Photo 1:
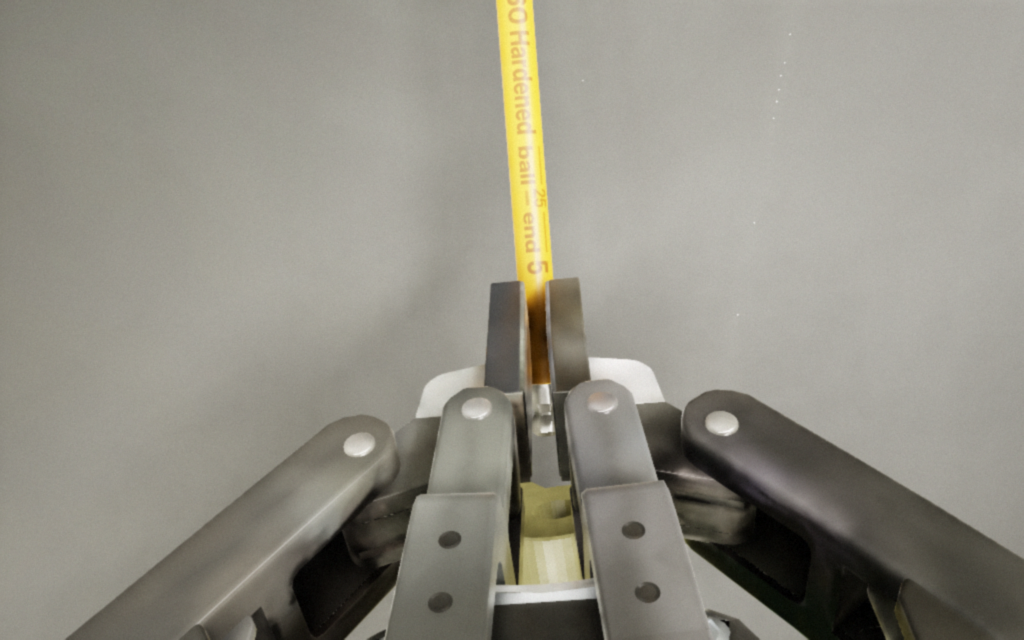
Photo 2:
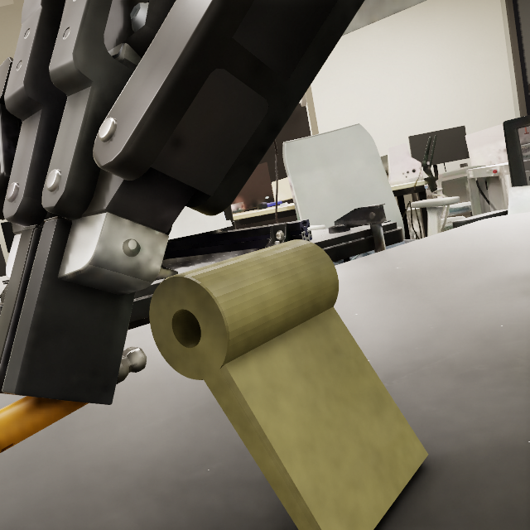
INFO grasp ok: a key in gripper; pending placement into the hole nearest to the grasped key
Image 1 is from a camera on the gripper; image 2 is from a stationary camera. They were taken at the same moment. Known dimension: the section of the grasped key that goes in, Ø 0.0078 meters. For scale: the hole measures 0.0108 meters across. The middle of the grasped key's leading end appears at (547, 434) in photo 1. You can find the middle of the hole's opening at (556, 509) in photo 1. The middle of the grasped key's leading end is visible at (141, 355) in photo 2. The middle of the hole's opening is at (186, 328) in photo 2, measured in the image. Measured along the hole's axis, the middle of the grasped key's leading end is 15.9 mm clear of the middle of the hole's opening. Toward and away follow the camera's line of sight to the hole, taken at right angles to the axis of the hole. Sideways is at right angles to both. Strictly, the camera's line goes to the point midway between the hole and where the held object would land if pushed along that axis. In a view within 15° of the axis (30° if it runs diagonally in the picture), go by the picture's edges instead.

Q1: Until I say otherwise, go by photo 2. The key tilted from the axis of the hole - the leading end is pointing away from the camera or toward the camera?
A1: Toward
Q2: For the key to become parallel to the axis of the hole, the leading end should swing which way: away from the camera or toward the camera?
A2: Away
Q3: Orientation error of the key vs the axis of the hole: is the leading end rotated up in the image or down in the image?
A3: Up
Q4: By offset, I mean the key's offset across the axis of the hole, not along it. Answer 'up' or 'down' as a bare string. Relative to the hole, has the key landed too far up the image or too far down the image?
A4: down
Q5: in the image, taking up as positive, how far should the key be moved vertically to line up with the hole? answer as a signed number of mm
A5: +1.9 mm
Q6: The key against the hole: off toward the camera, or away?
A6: away
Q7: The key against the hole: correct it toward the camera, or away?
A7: toward the camera
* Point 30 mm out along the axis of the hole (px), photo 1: (534, 373)
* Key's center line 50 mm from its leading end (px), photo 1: (528, 201)
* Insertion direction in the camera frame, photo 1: [0.16, 0.98, 0.12]
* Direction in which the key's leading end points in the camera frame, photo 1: [0.08, 1.00, 0.03]
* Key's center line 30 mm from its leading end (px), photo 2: (24, 417)
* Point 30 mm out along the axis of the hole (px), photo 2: (91, 367)
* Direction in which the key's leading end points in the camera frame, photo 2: [0.63, -0.30, 0.72]
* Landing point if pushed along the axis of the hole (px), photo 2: (186, 336)
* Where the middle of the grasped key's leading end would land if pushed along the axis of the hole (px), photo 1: (558, 505)
